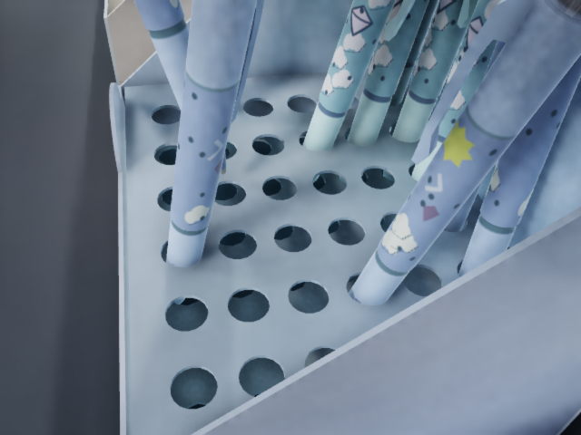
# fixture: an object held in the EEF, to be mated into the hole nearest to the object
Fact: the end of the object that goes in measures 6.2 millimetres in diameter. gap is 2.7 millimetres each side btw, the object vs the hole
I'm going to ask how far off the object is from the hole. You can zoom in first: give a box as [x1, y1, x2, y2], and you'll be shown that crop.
[170, 130, 270, 230]
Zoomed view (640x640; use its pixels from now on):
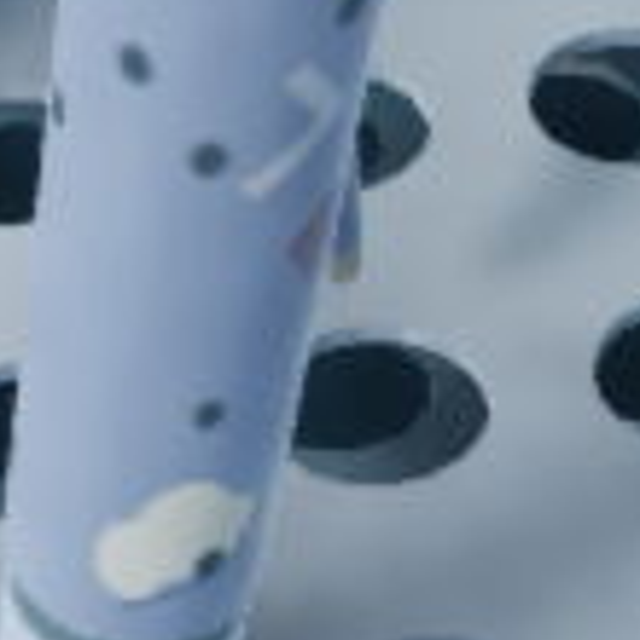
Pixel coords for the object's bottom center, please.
(341, 271)
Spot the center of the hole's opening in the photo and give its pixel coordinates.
(375, 405)
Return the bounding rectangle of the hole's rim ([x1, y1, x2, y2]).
[261, 328, 490, 485]
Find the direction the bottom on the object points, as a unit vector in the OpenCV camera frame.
[0.22, 0.72, 0.66]
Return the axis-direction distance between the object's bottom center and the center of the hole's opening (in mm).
5.8
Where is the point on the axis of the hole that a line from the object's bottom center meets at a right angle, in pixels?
(372, 321)
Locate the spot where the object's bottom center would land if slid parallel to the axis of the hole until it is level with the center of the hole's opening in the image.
(345, 354)
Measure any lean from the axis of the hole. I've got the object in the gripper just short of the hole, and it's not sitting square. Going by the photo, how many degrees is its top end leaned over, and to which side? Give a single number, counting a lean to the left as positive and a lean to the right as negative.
15°
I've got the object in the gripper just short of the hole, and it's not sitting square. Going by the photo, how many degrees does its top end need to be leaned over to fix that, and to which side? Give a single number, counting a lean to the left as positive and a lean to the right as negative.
-15°
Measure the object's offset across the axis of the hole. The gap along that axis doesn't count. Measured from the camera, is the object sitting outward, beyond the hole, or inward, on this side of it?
Outward
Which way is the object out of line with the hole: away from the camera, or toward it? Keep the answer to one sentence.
It is out of line away from the camera.
